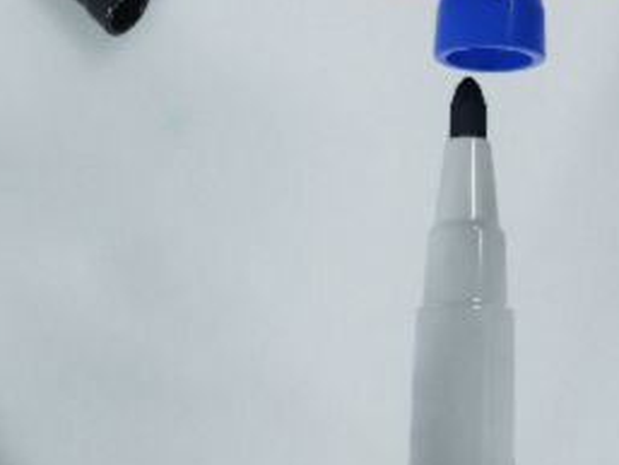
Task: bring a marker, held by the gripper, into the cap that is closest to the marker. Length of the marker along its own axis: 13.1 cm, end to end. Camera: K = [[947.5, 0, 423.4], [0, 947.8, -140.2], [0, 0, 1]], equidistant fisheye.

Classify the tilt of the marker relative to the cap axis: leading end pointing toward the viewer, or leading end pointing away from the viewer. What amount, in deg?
Away, 8.5 degrees
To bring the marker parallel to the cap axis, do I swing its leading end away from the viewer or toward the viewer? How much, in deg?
Toward, 8.5 degrees
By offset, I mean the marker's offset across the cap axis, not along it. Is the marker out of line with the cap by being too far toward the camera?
No
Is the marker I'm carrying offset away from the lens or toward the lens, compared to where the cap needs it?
It's offset away from the lens.
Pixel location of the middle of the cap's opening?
(489, 60)
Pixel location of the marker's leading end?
(468, 77)
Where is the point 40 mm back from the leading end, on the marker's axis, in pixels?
(462, 404)
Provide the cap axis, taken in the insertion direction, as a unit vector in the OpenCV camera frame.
[0.05, -0.89, 0.45]
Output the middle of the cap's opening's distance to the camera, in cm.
11.7 cm
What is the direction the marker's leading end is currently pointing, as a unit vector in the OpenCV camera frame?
[0.03, -0.82, 0.57]
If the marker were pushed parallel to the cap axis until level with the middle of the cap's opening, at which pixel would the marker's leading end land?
(469, 64)
